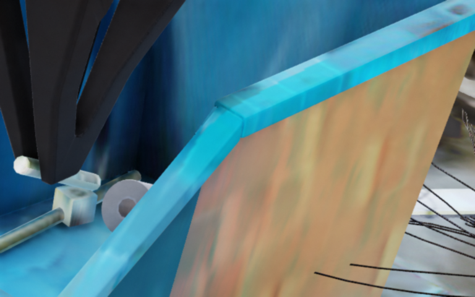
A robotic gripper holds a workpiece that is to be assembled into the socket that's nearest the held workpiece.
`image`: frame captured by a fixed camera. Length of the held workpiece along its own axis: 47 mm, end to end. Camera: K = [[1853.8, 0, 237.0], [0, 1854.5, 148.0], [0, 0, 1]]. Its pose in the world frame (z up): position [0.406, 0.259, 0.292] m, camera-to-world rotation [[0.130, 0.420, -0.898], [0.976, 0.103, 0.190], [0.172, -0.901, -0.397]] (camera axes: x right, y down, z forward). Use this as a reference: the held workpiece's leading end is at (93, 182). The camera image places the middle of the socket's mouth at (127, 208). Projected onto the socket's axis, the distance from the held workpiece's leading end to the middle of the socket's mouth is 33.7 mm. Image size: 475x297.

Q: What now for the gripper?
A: Shift the workpiece 6 mm toward the bottom of the picture and 3 mm further from the camera. Then guide it straight in.

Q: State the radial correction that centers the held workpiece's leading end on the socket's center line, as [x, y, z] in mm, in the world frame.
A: [0.9, -3.0, -5.6]

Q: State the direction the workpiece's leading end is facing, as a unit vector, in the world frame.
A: [-0.73, 0.54, -0.41]

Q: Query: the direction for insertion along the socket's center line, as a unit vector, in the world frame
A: [-0.74, 0.53, -0.41]
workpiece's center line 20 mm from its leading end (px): (64, 175)
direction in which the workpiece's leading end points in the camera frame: [0.36, 0.12, 0.93]
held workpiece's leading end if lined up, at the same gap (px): (81, 199)
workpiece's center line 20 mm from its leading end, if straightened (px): (64, 175)
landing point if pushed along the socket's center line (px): (139, 192)
